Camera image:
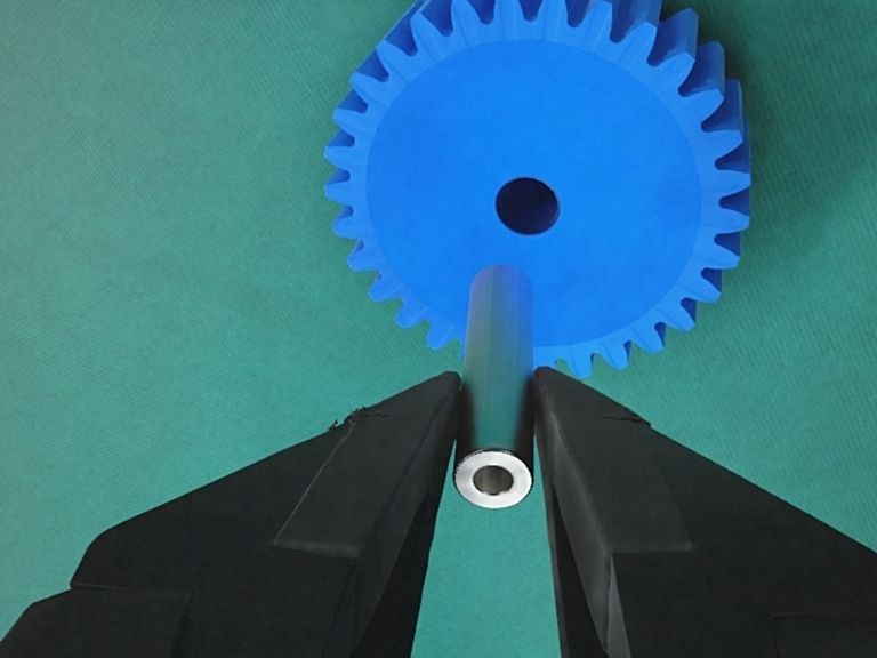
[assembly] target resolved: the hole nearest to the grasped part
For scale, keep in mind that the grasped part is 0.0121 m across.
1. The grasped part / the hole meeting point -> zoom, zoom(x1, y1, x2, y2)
zoom(350, 50, 760, 460)
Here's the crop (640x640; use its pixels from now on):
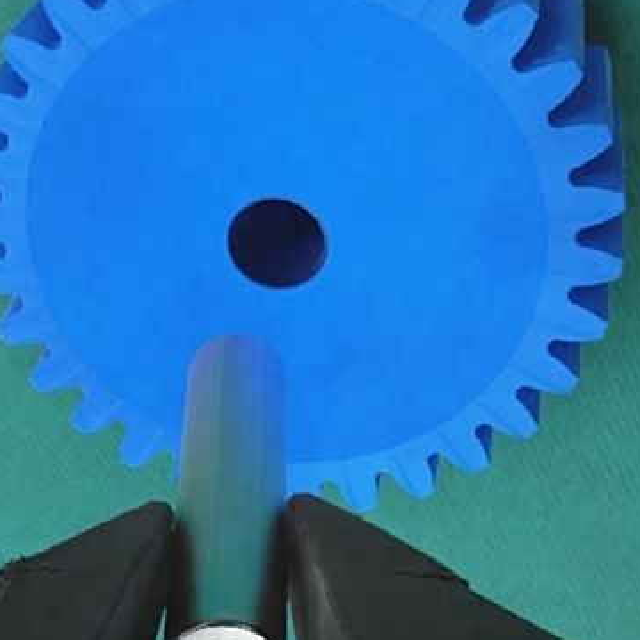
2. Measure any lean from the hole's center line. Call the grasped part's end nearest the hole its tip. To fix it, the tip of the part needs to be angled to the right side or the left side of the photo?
It needs to be angled to the right side.
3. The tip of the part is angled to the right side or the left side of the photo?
It is angled to the left side.
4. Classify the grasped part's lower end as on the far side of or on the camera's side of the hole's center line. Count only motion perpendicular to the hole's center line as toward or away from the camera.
Camera's side
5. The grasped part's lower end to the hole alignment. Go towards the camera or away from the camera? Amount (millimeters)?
Away, 3 mm
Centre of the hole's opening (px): [277, 244]
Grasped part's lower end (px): [237, 374]
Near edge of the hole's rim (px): [291, 203]
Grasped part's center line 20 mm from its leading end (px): [233, 468]
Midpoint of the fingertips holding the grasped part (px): [229, 544]
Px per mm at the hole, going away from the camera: 6.1
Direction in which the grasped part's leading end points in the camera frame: [0.08, -0.56, 0.82]
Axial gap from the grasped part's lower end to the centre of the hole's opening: 42 mm
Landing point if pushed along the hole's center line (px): [289, 225]
